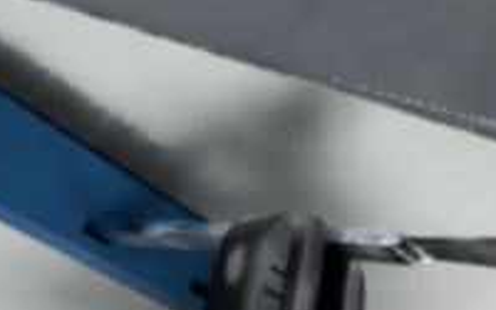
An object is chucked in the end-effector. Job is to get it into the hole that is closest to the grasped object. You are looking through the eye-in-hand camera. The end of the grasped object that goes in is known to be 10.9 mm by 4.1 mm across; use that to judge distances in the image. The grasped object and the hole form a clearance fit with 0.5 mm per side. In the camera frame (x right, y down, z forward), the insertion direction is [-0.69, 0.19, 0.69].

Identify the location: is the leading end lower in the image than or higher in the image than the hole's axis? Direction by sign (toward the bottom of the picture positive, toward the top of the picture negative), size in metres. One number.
-0.0003
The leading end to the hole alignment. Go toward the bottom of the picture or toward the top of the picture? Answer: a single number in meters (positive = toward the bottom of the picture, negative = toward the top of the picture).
0.0003
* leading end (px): (106, 232)
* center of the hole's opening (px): (98, 232)
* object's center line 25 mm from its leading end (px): (148, 233)
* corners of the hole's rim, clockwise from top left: (88, 217), (115, 232), (108, 246), (81, 231)
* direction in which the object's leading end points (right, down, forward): [-0.70, 0.20, 0.68]
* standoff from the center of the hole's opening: 0.0017 m
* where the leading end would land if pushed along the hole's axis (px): (103, 231)
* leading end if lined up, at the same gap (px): (101, 232)
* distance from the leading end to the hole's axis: 0.0018 m
